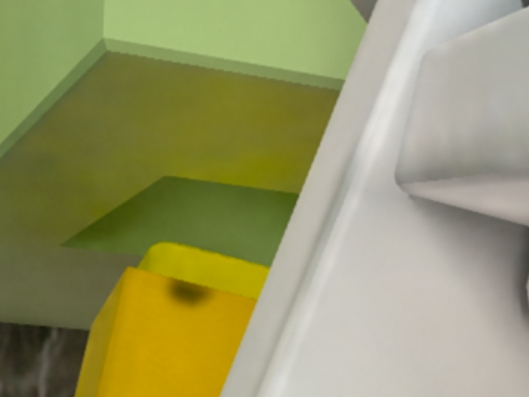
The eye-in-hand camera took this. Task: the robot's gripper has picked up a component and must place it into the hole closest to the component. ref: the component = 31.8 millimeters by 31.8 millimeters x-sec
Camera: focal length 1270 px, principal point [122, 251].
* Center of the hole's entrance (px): [245, 231]
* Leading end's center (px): [244, 293]
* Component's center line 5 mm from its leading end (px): [236, 333]
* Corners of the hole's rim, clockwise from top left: [58, 245], [165, 175], [459, 215], [304, 274]
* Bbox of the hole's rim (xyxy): [58, 175, 459, 274]
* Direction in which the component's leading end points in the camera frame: [0.22, -0.94, 0.27]
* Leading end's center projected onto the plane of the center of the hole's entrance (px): [245, 227]
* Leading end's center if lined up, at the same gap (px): [244, 297]

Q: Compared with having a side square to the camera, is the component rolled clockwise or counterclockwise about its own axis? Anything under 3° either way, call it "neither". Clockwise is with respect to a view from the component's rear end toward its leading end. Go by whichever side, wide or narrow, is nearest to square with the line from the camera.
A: Clockwise

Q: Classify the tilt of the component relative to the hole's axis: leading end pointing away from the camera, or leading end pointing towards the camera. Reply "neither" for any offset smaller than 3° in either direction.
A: Away

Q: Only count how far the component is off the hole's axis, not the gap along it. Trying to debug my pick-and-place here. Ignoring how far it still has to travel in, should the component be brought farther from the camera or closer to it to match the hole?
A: Farther

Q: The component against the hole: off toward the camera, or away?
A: toward the camera

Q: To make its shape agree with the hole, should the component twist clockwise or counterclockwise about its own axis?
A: Clockwise

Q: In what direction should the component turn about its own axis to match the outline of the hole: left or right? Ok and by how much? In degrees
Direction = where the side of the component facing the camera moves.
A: 13° right
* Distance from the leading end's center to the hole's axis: 2.4 mm
